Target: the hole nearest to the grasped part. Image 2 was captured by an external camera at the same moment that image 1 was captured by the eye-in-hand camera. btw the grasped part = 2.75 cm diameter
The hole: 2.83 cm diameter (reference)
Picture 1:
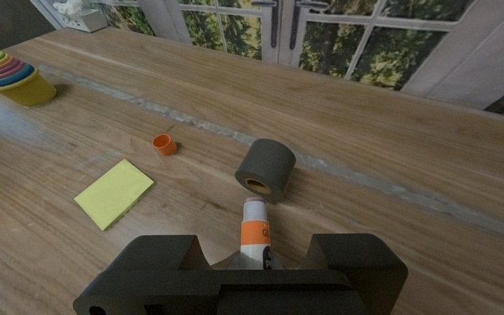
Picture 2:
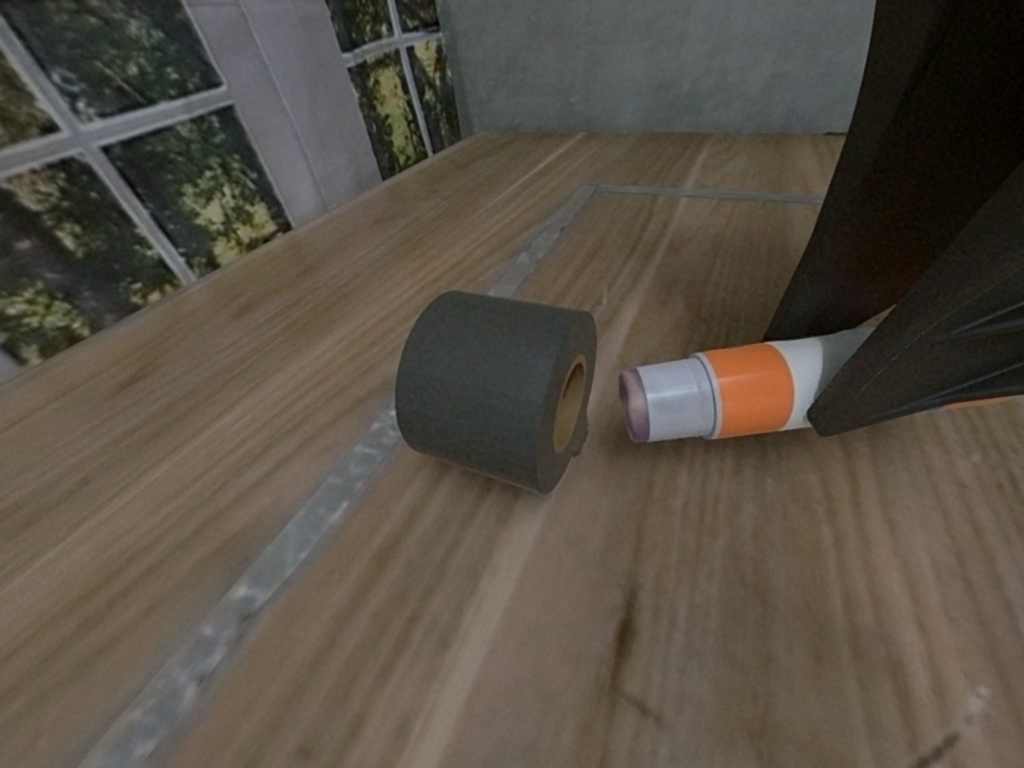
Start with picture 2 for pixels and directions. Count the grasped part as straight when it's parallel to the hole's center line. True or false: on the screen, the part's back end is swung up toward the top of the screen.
True
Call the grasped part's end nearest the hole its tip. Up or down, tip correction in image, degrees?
Up 22°
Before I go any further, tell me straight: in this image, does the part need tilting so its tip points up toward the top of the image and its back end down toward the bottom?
Yes
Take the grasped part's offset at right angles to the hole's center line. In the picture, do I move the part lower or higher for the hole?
Move it lower in the picture.
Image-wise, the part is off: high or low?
High
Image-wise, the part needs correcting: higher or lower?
Lower
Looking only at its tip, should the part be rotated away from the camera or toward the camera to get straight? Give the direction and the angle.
Away from the camera, 14°
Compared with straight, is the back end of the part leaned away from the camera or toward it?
Away from the camera
